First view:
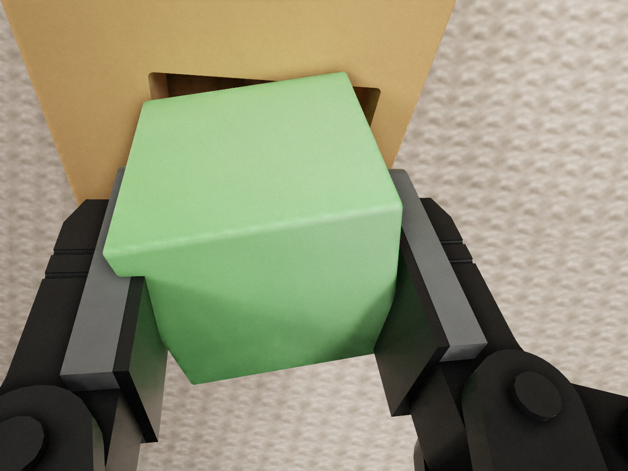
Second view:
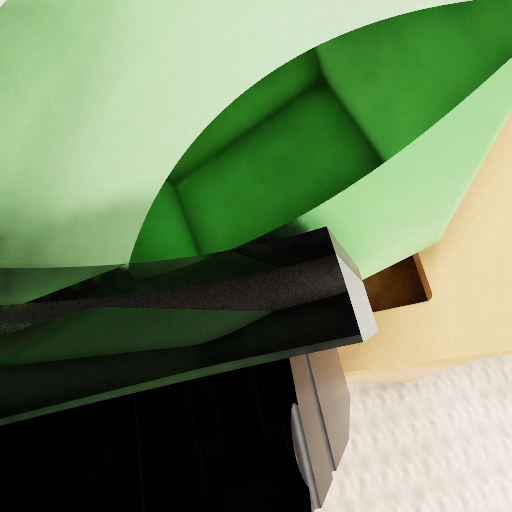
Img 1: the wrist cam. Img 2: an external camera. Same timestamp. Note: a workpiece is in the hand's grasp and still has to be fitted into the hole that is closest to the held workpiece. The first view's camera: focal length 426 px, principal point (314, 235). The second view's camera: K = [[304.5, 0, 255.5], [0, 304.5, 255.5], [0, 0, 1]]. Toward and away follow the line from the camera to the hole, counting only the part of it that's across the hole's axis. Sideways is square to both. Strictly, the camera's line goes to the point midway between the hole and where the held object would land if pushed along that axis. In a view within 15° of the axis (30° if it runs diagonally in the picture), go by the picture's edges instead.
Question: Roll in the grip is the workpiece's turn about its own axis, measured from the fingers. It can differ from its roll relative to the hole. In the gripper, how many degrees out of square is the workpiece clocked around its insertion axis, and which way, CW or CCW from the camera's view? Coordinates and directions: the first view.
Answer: 12° CCW
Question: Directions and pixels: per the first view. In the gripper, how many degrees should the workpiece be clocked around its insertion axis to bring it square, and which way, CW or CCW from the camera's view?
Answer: 12° CW
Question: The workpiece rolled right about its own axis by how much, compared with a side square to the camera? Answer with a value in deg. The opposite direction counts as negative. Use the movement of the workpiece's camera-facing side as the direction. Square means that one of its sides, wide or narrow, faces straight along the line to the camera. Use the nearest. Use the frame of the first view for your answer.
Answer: -6
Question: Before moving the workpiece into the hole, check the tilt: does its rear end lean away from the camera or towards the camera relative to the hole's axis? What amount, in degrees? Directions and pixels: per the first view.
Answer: Towards, 4°
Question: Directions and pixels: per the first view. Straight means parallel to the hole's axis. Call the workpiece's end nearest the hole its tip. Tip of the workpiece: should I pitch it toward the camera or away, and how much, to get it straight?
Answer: Toward, 4°
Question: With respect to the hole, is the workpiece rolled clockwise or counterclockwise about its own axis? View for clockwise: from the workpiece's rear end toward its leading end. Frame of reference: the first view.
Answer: Counterclockwise
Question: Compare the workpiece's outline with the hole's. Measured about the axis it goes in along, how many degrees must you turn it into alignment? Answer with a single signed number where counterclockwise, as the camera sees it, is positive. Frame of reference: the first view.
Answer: -13 degrees
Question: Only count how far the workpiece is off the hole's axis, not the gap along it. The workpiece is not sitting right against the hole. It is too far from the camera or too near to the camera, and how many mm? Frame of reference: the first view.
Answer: Too near to the camera, by 2.3 mm.
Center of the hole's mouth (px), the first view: (263, 169)
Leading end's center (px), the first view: (262, 166)
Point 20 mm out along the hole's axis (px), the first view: (270, 242)
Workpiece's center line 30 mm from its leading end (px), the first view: (273, 281)
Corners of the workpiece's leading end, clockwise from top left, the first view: (141, 99), (346, 69), (351, 215), (200, 240)
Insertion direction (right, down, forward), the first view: [-0.13, -0.76, 0.63]
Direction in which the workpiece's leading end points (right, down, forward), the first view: [-0.14, -0.71, 0.69]
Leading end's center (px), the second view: (279, 206)
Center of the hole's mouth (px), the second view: (273, 215)
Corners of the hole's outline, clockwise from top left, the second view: (176, 166), (354, 71), (434, 299), (198, 348)
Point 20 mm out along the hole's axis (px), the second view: (207, 170)
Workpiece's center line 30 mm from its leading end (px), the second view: (169, 89)
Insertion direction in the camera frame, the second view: [0.46, 0.18, 0.87]
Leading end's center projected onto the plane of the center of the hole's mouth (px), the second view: (283, 209)
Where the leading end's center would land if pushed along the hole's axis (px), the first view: (262, 161)
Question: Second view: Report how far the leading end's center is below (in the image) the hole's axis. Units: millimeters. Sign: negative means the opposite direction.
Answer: -2.0
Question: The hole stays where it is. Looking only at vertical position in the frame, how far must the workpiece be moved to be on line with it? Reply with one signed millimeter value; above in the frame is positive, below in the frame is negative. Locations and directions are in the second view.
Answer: -2.0 mm
